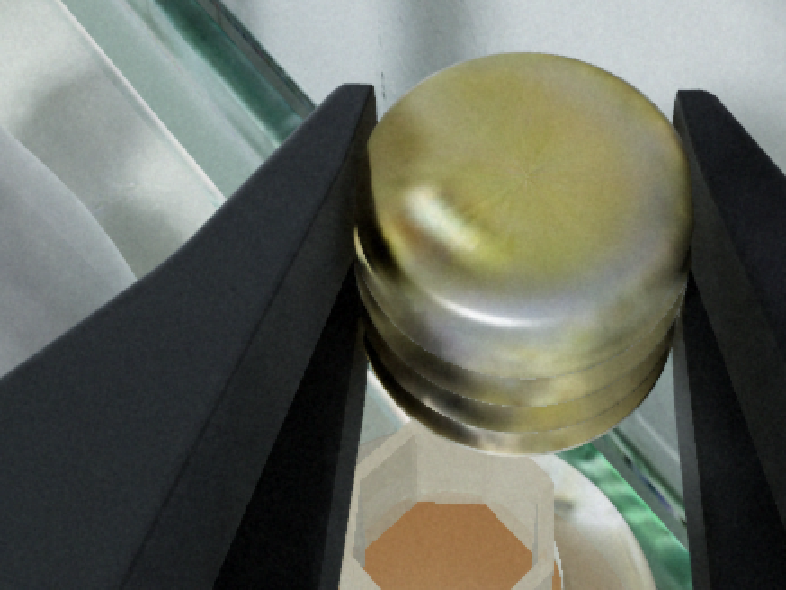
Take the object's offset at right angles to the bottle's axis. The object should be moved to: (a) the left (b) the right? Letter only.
a
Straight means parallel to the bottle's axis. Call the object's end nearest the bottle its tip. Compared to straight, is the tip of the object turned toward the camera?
No
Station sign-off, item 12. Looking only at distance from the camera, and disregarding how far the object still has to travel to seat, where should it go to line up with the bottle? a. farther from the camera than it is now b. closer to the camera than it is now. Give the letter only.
b
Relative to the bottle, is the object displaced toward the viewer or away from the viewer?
Away from the viewer
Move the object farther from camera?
No
